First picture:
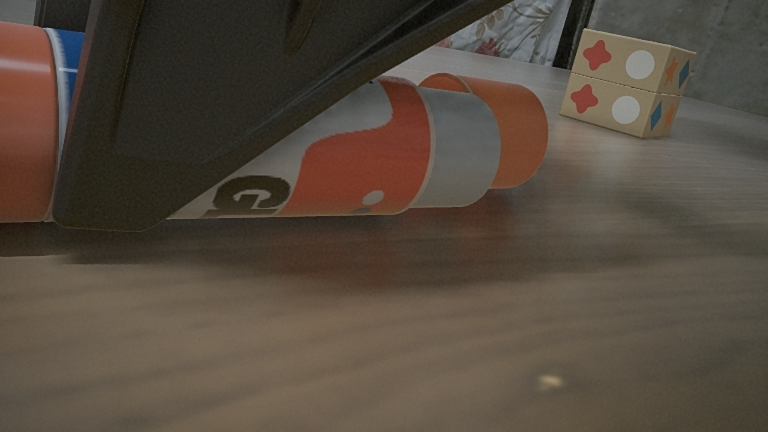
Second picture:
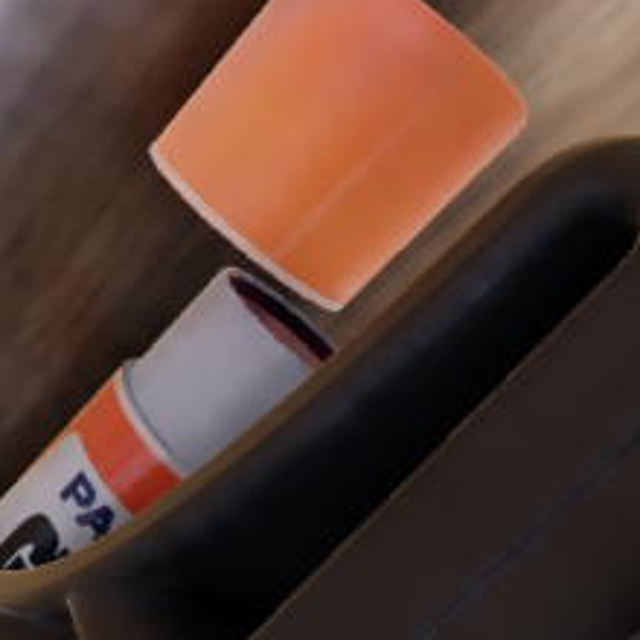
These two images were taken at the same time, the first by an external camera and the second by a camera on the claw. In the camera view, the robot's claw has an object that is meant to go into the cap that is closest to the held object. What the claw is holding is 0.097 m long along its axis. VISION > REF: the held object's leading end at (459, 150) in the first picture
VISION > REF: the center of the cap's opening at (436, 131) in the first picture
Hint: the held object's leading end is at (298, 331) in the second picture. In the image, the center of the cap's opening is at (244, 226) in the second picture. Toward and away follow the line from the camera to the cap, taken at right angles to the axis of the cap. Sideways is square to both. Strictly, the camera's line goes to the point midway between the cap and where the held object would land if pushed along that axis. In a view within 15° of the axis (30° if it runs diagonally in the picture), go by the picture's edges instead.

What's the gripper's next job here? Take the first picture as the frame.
Move the object 3.9 mm up in the image and 15.5 mm away from the camera. Then push it straight in.
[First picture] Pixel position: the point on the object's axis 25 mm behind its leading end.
(362, 144)
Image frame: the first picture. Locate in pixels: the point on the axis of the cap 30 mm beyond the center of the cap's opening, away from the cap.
(327, 123)
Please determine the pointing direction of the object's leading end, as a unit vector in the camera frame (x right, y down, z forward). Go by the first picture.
[0.80, -0.02, 0.59]
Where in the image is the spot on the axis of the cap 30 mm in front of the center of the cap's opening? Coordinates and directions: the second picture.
(80, 407)
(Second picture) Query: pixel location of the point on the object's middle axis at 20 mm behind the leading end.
(191, 439)
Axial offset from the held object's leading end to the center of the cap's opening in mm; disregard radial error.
6.5 mm
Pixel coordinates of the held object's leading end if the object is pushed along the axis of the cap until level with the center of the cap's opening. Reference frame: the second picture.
(338, 293)
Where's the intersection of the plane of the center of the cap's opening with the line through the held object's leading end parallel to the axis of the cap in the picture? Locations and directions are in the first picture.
(481, 151)
